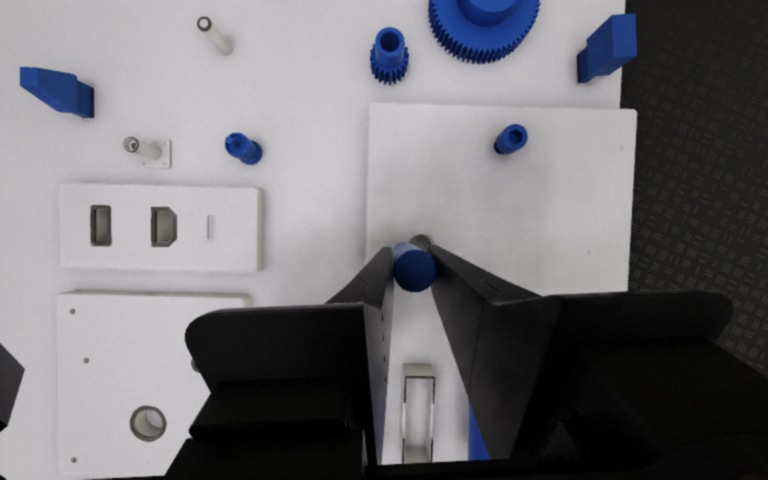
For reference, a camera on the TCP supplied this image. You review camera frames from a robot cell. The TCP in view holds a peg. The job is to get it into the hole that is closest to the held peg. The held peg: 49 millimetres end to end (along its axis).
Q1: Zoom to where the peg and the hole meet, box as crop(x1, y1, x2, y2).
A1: crop(350, 190, 470, 310)
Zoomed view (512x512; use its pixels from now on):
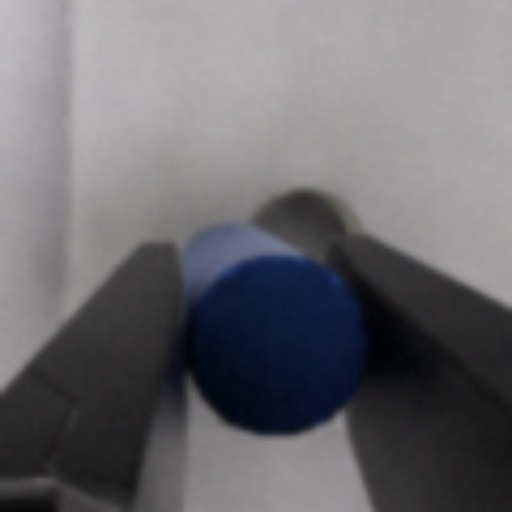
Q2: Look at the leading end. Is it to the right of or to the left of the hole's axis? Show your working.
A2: Leading end at [232, 282], hole at [304, 252]
Gap along the axis ≈ 0.7 mm
Pushed straight in, it lands at [231, 282]
Its miss has a component of 72.9 px left
Scale that way ≈ 7.52 px/mm
Offset = 72.9 / 7.52 = 9.7 mm
Final answer: Left
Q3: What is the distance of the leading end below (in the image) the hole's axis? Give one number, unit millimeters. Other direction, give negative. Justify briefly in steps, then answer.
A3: Leading end at [232, 282], hole at [304, 252]
Gap along the axis ≈ 0.7 mm
Pushed straight in, it lands at [231, 282]
Its miss has a component of 29.4 px toward the bottom of the picture
Scale that way ≈ 7.5 px/mm
Offset = 29.4 / 7.5 = 3.9 mm
Final answer: 3.9
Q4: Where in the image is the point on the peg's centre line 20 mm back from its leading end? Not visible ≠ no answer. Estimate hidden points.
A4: [246, 302]
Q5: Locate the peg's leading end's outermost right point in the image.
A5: [292, 282]
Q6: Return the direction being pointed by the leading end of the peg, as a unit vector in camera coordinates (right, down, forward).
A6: [0.00, -0.05, 1.00]
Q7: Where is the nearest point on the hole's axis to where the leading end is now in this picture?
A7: [305, 253]
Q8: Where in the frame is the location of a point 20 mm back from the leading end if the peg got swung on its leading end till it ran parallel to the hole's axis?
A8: [246, 299]
